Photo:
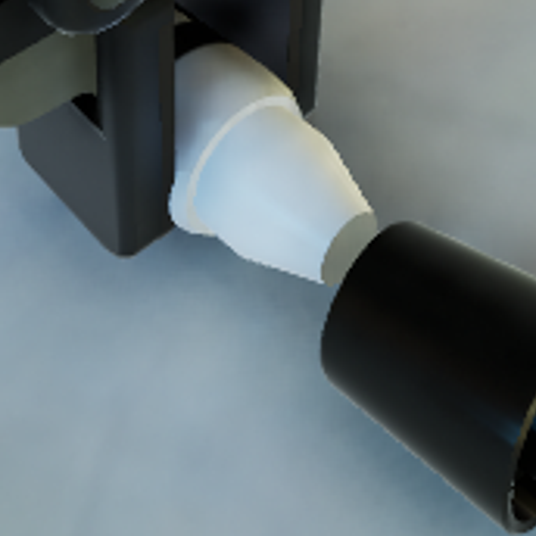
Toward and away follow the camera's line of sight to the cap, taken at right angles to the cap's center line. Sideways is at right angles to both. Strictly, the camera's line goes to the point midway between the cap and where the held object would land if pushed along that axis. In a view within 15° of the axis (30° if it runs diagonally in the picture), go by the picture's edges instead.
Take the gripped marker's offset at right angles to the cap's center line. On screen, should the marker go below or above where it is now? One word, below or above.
below
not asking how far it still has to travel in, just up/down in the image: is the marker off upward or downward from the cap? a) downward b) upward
b
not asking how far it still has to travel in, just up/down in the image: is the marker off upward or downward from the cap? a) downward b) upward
b
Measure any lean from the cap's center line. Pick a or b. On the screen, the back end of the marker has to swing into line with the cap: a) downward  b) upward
a
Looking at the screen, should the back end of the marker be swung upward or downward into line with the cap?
downward
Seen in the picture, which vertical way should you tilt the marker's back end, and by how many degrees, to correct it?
Down, 6°
